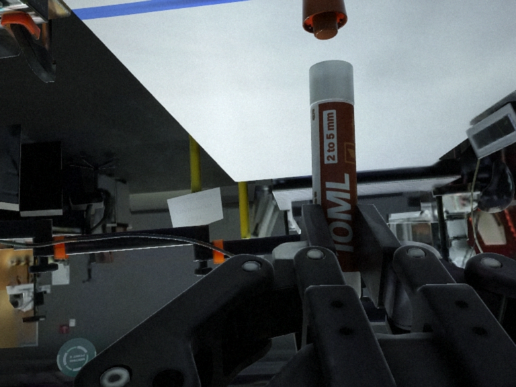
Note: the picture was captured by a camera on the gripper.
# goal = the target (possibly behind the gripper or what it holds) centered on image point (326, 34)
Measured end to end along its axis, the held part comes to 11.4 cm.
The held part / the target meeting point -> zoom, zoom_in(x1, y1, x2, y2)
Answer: zoom_in(250, 0, 420, 170)
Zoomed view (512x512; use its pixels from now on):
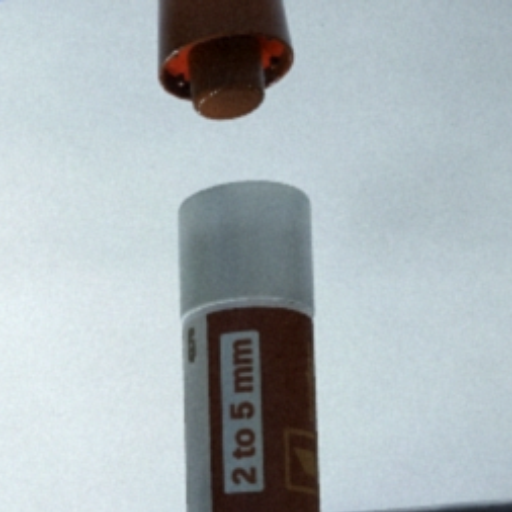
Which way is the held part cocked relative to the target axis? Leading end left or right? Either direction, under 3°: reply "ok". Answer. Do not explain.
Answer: Right
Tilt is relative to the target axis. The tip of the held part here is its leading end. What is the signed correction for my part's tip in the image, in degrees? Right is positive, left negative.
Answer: -4°
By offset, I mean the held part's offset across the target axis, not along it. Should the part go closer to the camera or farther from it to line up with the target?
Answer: Farther
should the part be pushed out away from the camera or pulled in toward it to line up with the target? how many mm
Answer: pushed out away from the camera, 3.6 mm
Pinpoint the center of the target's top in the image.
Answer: (229, 105)
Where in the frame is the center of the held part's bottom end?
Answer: (243, 207)
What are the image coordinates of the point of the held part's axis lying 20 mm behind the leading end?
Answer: (247, 350)
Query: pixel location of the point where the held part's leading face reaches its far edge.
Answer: (245, 232)
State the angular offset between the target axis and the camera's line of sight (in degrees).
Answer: 63
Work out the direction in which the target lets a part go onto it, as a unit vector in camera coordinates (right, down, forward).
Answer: [-0.07, -0.99, 0.14]
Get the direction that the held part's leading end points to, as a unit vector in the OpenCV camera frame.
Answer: [-0.01, -0.99, 0.13]
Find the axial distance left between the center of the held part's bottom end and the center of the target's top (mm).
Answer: 16.7
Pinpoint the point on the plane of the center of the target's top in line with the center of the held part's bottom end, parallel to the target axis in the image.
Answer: (231, 92)
